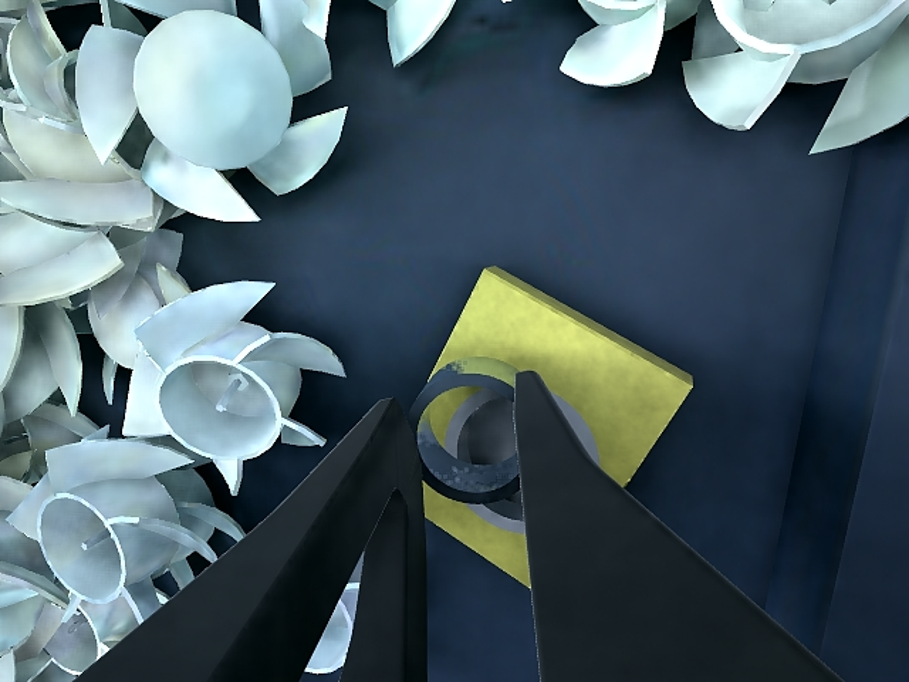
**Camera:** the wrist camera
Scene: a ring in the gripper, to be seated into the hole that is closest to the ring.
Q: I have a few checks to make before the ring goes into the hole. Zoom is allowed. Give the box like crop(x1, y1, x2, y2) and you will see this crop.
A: crop(310, 240, 660, 590)
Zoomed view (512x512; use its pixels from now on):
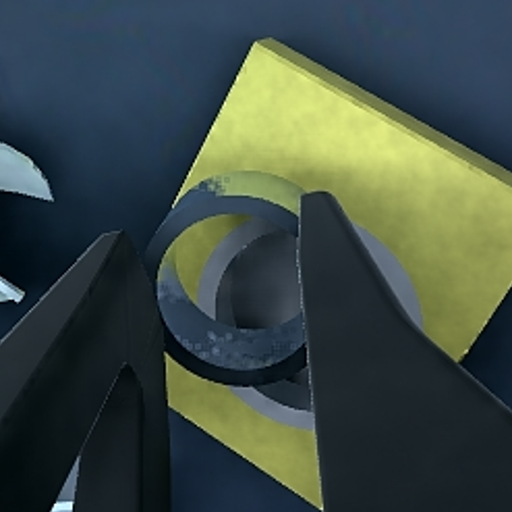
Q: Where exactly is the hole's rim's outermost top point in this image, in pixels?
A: (306, 229)
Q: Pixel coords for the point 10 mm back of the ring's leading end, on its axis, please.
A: (239, 289)
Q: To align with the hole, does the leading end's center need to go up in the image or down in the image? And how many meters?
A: down, 0.0091 m
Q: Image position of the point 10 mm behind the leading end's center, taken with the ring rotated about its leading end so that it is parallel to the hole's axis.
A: (223, 285)
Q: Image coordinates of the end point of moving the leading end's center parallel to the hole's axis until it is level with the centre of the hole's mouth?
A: (258, 250)
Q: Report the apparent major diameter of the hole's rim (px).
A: 195 px
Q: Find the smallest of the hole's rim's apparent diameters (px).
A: 173 px
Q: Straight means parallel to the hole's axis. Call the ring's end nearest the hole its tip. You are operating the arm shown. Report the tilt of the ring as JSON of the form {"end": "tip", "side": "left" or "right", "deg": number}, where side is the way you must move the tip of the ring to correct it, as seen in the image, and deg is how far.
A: {"end": "tip", "side": "right", "deg": 11}
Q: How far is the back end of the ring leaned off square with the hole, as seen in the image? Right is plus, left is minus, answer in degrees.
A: 11°
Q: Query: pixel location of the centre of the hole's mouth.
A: (304, 321)
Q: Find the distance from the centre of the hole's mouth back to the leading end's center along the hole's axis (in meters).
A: 0.0043 m
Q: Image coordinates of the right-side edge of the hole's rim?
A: (401, 334)
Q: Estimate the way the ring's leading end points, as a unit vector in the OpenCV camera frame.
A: [0.15, -0.22, 0.96]
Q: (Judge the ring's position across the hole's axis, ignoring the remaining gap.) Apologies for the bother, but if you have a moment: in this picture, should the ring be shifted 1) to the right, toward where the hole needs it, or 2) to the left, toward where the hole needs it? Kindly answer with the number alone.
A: 1
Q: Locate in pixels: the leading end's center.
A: (248, 259)
